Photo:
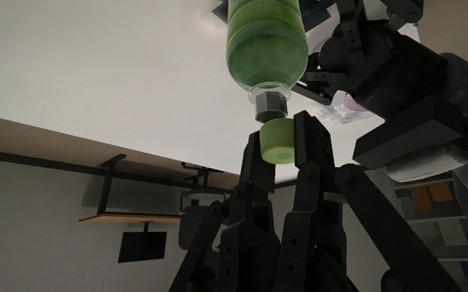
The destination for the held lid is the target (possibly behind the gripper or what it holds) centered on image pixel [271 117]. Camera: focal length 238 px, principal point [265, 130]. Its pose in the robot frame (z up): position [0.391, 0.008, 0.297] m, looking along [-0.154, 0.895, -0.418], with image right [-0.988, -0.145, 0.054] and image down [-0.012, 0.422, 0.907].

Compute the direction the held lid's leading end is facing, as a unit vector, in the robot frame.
[-0.02, 0.09, -1.00]
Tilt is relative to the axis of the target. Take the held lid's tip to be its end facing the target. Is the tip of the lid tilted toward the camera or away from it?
away
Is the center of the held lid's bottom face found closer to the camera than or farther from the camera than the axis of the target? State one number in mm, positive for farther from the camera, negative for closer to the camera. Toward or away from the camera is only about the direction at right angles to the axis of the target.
-12
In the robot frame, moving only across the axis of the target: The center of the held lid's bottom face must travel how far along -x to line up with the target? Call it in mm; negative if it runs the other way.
-4
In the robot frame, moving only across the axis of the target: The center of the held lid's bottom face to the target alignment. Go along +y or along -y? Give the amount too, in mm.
+y, 13 mm
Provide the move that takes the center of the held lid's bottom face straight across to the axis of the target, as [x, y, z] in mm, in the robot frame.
[3.8, 13.2, 0.0]
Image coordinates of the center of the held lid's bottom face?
[282, 130]
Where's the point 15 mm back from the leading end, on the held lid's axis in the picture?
[284, 151]
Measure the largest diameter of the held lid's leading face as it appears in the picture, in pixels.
46 px
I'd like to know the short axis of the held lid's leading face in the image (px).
23 px
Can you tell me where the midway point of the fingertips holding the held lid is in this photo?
[284, 137]
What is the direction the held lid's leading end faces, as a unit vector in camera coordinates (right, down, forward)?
[-0.04, -0.86, 0.50]
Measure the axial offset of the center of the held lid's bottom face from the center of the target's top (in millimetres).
16 mm
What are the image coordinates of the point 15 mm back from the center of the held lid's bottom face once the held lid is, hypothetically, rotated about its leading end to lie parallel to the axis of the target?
[284, 152]
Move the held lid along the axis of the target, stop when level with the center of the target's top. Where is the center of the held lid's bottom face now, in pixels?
[280, 108]
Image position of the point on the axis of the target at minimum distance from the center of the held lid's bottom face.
[272, 138]
